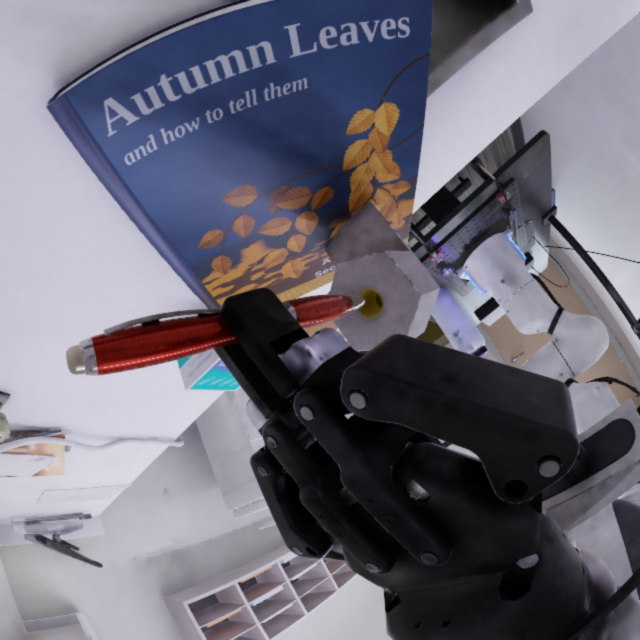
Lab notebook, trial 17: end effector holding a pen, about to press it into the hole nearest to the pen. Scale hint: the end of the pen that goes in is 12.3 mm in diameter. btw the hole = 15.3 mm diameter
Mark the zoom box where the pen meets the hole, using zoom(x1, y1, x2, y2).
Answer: zoom(300, 250, 400, 350)
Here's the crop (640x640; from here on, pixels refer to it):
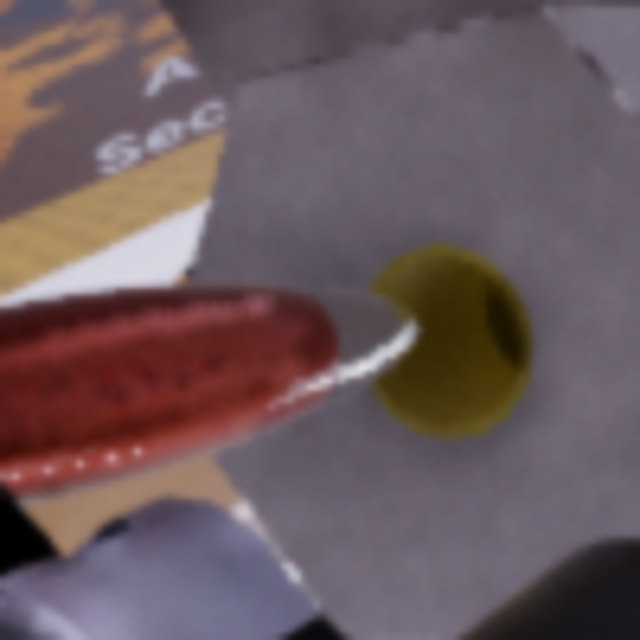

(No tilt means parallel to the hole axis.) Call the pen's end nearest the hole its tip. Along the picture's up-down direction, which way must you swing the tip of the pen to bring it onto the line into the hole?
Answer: Upward

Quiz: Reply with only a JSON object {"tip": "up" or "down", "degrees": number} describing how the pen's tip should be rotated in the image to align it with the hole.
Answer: {"tip": "up", "degrees": 3}

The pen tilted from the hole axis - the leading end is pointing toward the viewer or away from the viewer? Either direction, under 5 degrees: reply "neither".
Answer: Toward

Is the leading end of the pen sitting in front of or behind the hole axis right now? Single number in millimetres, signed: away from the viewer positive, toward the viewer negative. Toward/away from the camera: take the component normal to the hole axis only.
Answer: -3

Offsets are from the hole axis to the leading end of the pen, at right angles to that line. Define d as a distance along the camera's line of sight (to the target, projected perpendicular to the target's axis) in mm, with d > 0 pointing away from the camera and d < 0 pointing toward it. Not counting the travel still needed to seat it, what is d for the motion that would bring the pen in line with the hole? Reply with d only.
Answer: 3
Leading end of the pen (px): (400, 328)
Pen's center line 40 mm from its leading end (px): (60, 394)
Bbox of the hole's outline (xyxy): [366, 255, 524, 428]
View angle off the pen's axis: 35 degrees
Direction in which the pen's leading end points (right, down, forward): [0.67, -0.15, 0.73]
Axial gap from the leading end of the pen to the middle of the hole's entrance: 12 mm
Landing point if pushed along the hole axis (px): (464, 309)
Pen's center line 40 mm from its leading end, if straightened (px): (121, 410)
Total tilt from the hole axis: 7 degrees
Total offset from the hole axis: 4 mm
